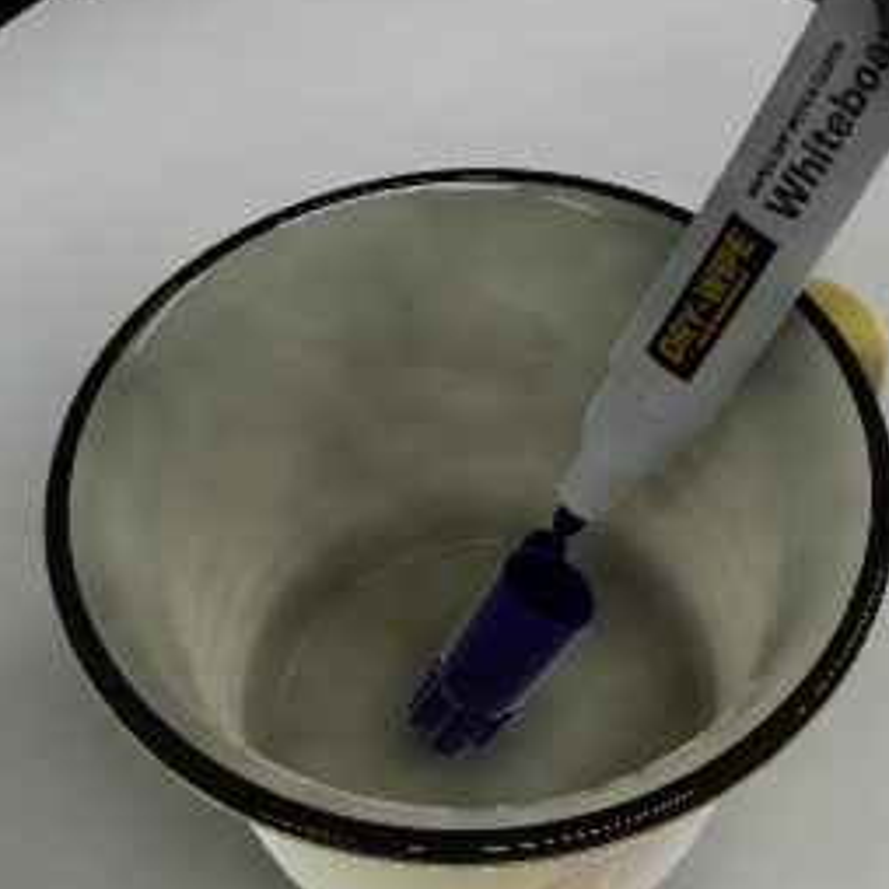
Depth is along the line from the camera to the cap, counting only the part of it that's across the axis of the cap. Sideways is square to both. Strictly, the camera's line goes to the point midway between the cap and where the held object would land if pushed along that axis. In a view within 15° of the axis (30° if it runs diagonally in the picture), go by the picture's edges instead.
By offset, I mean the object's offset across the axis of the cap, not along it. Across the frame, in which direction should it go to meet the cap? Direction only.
right
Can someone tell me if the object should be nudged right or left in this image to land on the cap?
It should be nudged right.
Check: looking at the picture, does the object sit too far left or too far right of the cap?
Too far left
